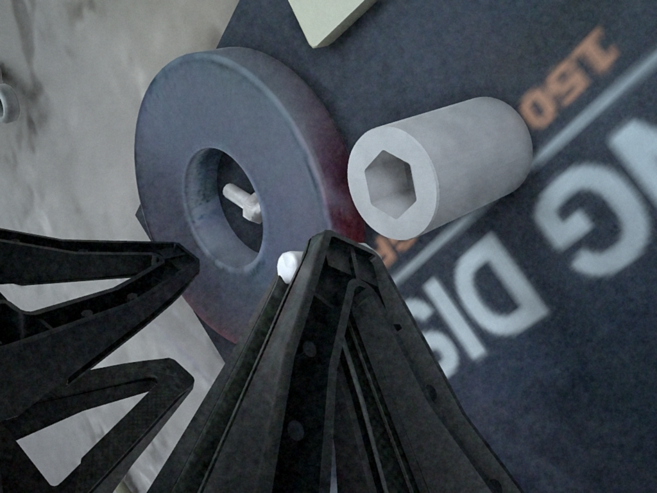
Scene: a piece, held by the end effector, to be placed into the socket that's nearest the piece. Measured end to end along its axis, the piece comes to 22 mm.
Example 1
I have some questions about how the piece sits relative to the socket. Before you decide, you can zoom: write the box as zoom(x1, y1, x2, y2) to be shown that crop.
zoom(200, 110, 500, 410)
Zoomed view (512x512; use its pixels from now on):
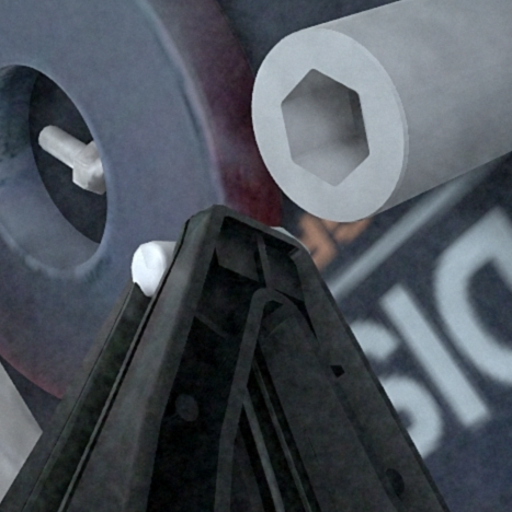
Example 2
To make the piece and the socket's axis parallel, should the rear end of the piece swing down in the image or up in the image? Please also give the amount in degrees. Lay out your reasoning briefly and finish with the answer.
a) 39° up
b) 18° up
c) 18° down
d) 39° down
Leading end at (287, 269)
20 mm back along its center line: (157, 270)
If it were straight, that would be at (164, 327)
The difference has a component of 56.2 px up in the image
At about 9.28 px/mm, that's 56.2 / 9.28 = 6.1 mm
Its rear end leans asin(6.1 / 20) = 18° that way, so its leading end points down in the image
Answer: c
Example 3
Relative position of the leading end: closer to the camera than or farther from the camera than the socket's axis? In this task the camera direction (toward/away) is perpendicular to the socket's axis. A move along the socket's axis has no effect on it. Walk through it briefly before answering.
Leading end at (287, 269), socket at (324, 128)
Gap along the axis ≈ 10.7 mm
Pushed straight in, it lands at (344, 241)
Its miss has a component of 26.5 px farther from the camera
Scale that way ≈ 5.98 px/mm
Offset = 26.5 / 5.98 = 4.4 mm
Answer: farther
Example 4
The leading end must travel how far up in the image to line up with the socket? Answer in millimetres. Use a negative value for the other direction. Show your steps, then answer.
Leading end at (287, 269), socket at (324, 128)
Gap along the axis ≈ 10.7 mm
Pushed straight in, it lands at (344, 241)
Its miss has a component of 112.2 px down in the image
Scale that way ≈ 8.17 px/mm
Offset = 112.2 / 8.17 = 13.7 mm
Answer: 13.7
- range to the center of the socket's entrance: 15.7 cm
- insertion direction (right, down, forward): [0.69, -0.30, 0.66]
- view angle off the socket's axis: 43°
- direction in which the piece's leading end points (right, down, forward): [0.73, 0.01, 0.68]
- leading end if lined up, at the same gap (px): (264, 151)
